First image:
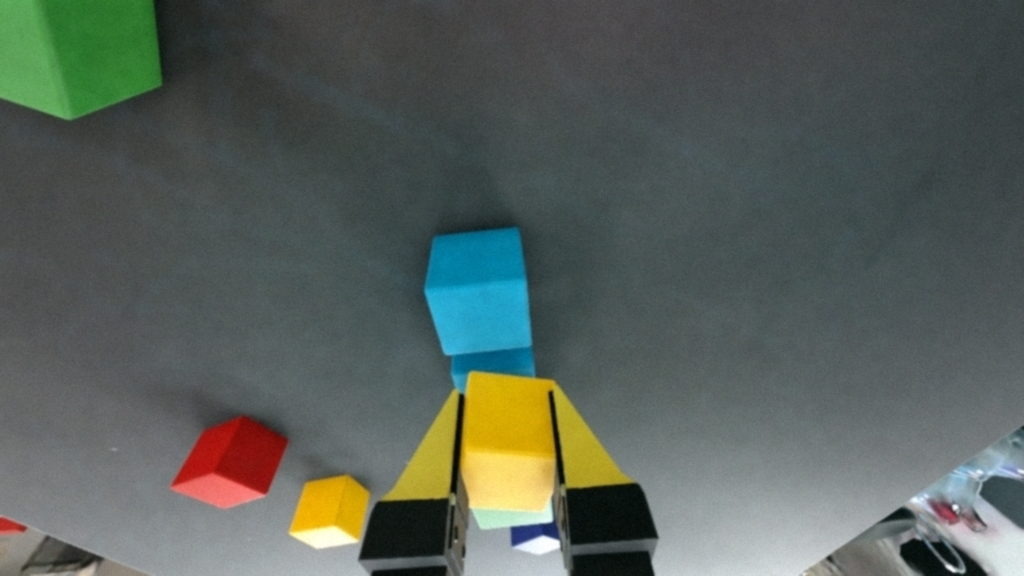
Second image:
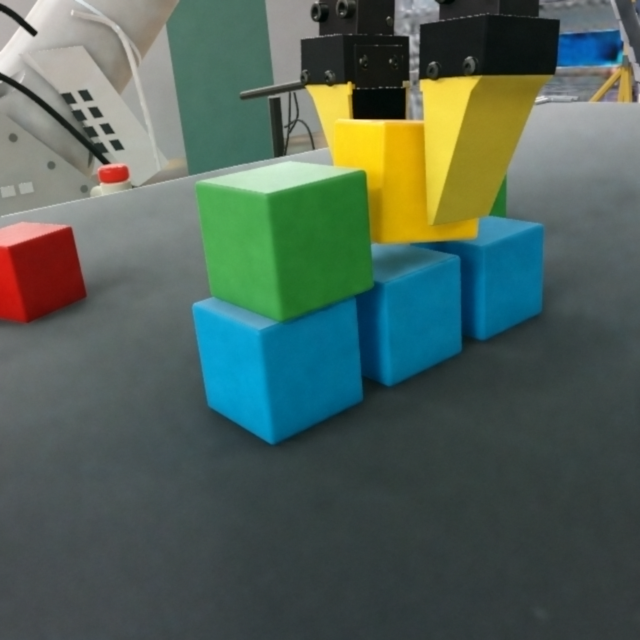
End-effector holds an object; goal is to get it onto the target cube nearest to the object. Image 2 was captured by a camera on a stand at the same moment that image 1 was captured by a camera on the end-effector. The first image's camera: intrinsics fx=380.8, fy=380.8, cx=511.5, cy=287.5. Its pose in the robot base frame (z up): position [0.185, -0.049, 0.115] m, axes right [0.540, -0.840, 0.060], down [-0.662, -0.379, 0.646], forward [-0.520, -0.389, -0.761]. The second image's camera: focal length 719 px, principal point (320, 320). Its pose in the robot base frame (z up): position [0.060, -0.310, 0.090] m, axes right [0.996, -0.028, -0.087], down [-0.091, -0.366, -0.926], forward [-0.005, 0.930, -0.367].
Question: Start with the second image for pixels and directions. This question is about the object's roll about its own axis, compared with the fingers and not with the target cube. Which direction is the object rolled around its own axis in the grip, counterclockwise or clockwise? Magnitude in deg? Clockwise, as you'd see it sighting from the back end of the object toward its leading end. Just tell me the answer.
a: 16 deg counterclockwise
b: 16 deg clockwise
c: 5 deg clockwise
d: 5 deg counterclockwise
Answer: b

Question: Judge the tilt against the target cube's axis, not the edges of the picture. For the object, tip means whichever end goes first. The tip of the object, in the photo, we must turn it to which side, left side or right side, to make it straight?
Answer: right

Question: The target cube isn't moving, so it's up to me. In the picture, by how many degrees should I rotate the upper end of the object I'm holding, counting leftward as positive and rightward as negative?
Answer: 6°

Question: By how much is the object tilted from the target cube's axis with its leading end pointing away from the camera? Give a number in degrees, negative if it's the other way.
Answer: -6

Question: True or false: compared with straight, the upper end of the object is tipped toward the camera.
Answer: False

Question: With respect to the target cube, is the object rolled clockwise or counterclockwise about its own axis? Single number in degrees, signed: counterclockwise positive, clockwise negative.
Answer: -17

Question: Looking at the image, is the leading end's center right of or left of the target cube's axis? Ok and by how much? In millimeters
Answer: Right, 5 mm
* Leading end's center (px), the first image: (505, 404)
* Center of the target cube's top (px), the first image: (497, 393)
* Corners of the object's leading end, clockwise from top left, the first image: (469, 369), (555, 379), (535, 433), (458, 426)
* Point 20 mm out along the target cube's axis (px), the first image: (498, 443)
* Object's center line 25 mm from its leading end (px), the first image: (507, 468)
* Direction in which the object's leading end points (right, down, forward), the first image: [-0.05, -0.54, 0.84]
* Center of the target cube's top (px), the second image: (385, 259)
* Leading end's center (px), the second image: (401, 232)
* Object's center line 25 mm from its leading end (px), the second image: (406, 140)
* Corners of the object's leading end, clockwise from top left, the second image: (330, 226), (421, 222), (478, 239), (377, 245)
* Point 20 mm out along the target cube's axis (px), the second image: (381, 188)
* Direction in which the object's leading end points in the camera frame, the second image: [-0.02, 0.96, 0.29]
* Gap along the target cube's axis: 7 mm
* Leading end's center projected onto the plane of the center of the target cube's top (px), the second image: (403, 257)
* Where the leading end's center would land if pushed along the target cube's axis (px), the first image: (504, 387)
